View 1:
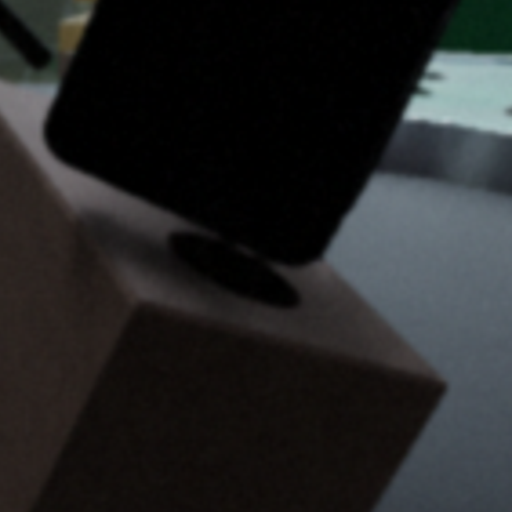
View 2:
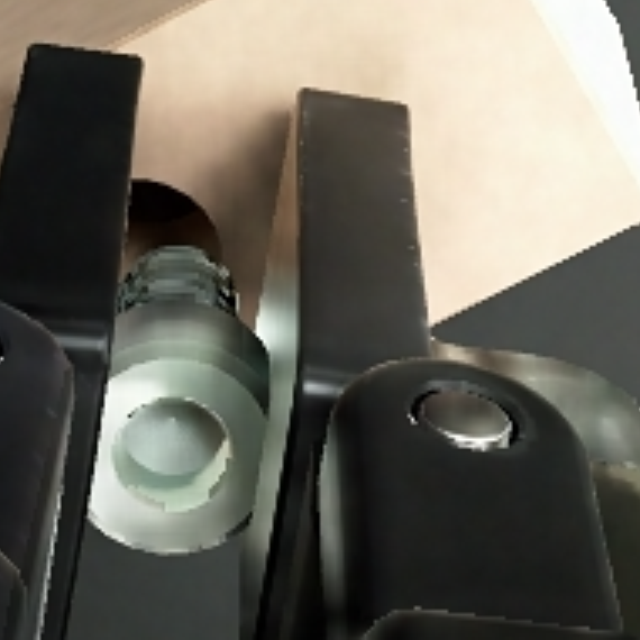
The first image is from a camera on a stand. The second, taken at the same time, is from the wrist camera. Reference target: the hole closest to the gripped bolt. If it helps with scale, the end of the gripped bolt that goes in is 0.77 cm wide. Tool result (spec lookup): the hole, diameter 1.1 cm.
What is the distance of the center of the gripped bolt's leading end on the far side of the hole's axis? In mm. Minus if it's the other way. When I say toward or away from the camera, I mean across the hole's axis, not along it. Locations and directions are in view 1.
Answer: +3

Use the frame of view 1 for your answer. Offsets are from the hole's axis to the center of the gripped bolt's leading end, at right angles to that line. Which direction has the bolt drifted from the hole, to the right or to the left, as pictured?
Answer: It has drifted to the right.

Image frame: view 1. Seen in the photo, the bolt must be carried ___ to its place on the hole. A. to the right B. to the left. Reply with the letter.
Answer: B

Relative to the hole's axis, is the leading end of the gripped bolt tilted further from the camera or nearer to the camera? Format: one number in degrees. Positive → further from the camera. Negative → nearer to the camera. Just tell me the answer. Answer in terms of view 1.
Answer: -1

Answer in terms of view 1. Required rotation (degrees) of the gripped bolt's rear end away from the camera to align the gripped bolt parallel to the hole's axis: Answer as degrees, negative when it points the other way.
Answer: -1

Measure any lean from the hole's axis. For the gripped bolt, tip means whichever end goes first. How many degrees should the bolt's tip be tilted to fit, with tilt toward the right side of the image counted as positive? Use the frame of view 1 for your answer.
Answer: -11°

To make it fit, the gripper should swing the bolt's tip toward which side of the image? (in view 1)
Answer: Left
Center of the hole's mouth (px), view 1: [234, 268]
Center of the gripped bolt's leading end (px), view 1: [275, 244]
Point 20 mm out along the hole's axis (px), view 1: [364, 25]
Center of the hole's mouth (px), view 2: [136, 255]
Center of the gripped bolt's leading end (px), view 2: [177, 303]
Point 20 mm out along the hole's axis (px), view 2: [114, 423]
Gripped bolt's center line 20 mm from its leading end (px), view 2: [173, 421]
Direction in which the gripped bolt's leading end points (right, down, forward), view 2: [-0.04, -0.16, 0.99]
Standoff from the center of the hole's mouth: 2 mm
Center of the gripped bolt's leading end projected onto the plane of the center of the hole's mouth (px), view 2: [179, 285]
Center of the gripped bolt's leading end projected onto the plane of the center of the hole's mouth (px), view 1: [261, 270]

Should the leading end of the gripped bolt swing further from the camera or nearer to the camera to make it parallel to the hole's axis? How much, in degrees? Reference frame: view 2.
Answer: Nearer, 11°

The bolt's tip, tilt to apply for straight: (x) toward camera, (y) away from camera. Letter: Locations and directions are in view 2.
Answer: x
